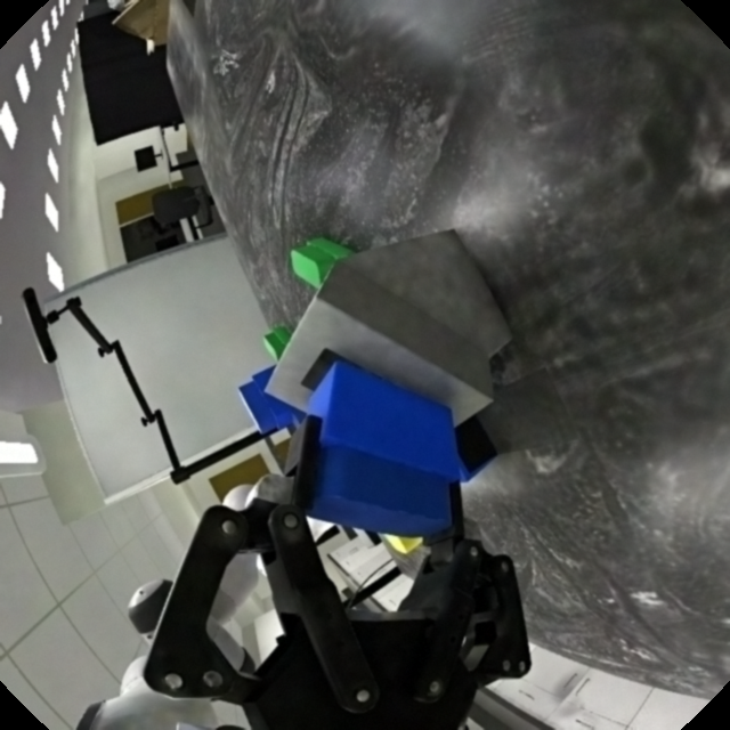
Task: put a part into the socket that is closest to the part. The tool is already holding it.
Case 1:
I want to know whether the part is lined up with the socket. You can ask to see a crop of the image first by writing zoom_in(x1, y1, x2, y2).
zoom_in(200, 310, 500, 610)
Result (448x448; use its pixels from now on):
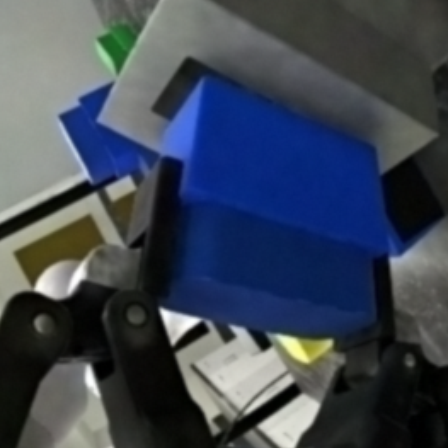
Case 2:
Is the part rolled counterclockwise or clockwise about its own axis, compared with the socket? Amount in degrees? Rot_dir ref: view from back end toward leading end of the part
counterclockwise, 1 degree
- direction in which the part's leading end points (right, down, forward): [0.05, -0.70, 0.71]
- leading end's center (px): (272, 140)
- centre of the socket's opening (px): (251, 128)
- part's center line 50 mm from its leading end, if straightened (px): (244, 283)
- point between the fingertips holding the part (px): (267, 197)
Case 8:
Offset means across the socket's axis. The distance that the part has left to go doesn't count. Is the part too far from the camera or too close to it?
Too close to the camera, by 4.1 mm.
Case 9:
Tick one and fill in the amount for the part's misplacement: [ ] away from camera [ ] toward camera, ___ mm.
Toward camera, 4.1 mm
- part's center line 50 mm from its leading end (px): (268, 286)
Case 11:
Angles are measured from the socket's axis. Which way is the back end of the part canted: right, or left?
It's canted right.
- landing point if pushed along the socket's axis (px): (274, 125)
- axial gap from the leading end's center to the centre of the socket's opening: 6.8 mm
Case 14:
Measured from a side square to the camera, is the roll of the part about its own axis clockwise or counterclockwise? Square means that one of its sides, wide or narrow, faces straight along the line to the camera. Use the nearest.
clockwise
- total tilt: 7 degrees
